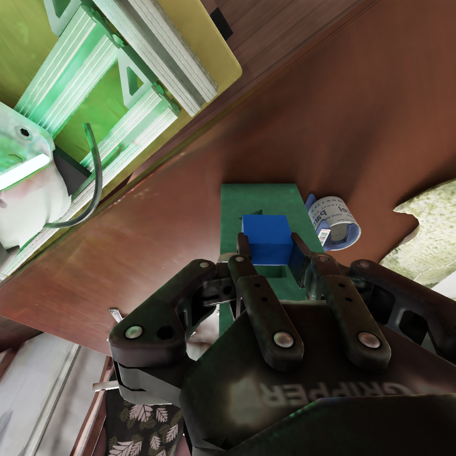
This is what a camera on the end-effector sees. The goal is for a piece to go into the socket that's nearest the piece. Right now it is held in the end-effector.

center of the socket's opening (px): (261, 260)
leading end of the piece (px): (263, 253)
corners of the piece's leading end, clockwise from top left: (243, 240), (278, 241), (284, 267), (245, 266)
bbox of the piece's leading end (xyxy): [243, 240, 284, 267]
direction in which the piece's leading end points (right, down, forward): [-0.01, 0.78, 0.62]
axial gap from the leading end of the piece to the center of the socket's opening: 26 mm
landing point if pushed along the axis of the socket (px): (259, 274)
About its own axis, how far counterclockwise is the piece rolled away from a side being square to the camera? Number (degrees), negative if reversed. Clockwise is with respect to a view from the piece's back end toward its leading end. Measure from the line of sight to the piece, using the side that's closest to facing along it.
12.0
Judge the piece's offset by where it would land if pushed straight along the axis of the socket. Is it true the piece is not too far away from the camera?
Yes
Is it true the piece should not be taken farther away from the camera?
No
